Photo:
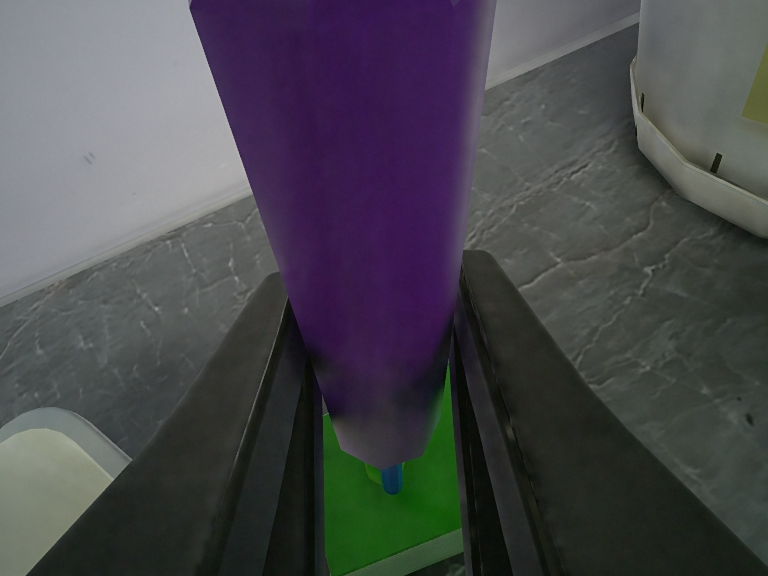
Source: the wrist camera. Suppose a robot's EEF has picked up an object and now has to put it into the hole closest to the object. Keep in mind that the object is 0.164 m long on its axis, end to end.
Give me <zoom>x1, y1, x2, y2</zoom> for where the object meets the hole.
<zoom>290, 406, 460, 576</zoom>
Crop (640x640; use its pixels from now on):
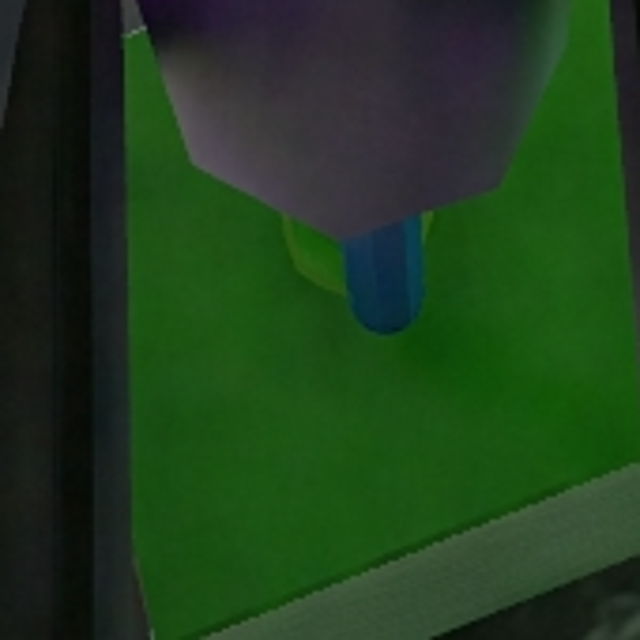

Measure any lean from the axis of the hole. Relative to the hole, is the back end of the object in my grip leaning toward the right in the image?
Yes

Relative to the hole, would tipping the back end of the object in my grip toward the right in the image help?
No

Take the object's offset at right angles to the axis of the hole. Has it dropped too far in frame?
Yes

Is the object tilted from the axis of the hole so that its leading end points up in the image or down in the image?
Down

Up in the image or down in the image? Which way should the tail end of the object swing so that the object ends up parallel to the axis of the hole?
Down

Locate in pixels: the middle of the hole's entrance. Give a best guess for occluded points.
(356, 213)

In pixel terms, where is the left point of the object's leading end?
(353, 304)

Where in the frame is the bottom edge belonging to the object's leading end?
(386, 340)

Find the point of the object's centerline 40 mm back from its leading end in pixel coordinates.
(364, 91)

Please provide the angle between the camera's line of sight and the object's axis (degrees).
14.5 degrees

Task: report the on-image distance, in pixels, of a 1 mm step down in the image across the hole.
14.5

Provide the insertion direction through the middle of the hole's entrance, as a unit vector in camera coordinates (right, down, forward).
[0.28, 0.54, 0.80]

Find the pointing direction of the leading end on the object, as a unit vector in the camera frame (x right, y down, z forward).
[0.04, 0.60, 0.80]

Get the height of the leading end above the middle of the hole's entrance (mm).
1.7 mm

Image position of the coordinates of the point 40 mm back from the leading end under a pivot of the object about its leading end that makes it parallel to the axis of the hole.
(179, 142)

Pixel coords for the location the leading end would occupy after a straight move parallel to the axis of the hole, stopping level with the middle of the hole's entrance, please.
(393, 309)
